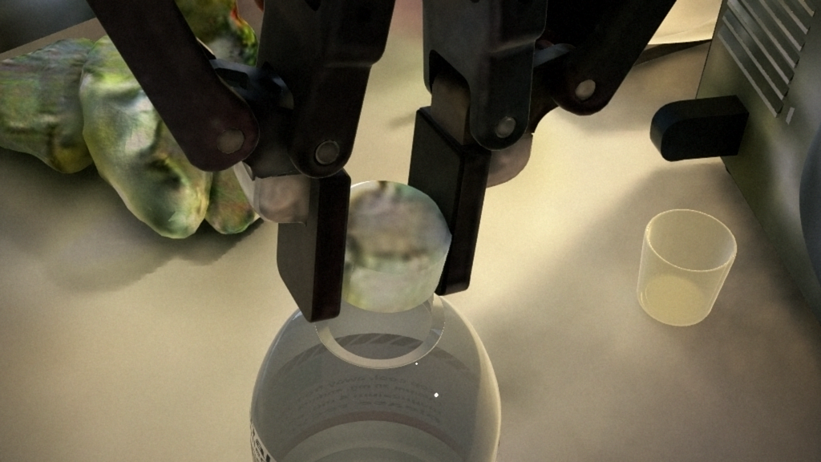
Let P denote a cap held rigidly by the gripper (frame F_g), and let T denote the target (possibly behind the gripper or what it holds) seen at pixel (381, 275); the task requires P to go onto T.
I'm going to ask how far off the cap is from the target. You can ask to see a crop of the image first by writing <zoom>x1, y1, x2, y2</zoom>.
<zoom>260, 170, 460, 370</zoom>
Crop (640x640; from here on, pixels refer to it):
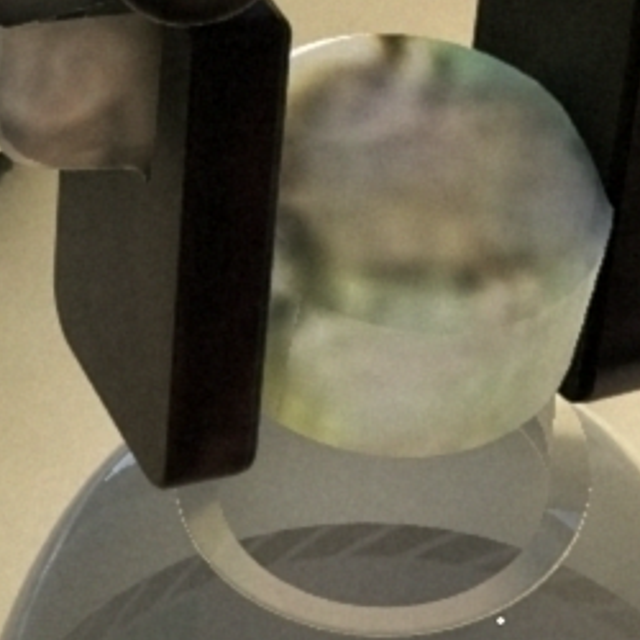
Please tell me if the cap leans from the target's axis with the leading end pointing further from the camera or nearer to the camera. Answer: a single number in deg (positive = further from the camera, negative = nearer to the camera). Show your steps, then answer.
Leading end at (382, 303)
10 mm back along its center line: (406, 204)
If it were straight, that would be at (385, 198)
The difference has a component of 4.2 px nearer to the camera
At about 10.42 px/mm, that's 4.2 / 10.42 = 0.4 mm
Its back end leans asin(0.4 / 10) = 2° that way, so its leading end points further from the camera
Final answer: 2
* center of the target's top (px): (388, 339)
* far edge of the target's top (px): (391, 217)
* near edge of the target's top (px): (383, 469)
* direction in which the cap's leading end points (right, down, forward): [-0.18, 0.68, 0.71]
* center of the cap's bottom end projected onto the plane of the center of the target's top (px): (381, 341)
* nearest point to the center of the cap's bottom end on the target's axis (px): (389, 300)
